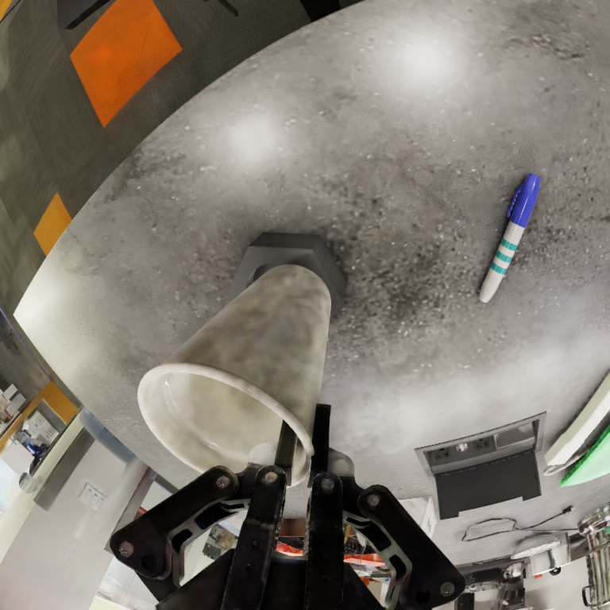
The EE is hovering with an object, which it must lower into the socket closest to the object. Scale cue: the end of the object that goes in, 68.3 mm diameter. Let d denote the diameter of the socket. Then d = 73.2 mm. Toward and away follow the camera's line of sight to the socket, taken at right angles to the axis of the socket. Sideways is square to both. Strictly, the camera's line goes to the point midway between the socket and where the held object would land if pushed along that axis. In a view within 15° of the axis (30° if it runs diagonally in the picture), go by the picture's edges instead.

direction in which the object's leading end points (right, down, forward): [0.21, -0.46, 0.86]
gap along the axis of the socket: 26.8 mm
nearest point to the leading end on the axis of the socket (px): (274, 312)
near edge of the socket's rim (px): (297, 266)
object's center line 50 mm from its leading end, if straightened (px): (276, 336)
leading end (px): (292, 300)

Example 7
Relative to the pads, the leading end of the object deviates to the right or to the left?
right
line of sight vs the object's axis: 31°
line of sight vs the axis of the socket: 34°
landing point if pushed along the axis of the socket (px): (299, 285)

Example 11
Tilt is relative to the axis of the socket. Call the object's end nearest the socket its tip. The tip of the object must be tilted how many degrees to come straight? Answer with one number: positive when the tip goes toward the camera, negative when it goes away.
+3°

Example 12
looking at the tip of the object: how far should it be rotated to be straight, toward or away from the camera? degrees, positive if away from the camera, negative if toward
-3°

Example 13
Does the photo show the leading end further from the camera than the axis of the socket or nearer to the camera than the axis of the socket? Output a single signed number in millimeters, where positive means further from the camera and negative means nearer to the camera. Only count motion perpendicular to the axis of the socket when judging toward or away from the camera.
-20.6

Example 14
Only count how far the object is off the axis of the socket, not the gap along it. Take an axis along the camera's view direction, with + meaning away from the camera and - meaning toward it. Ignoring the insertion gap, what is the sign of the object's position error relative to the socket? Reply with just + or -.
-
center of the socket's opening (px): (282, 297)
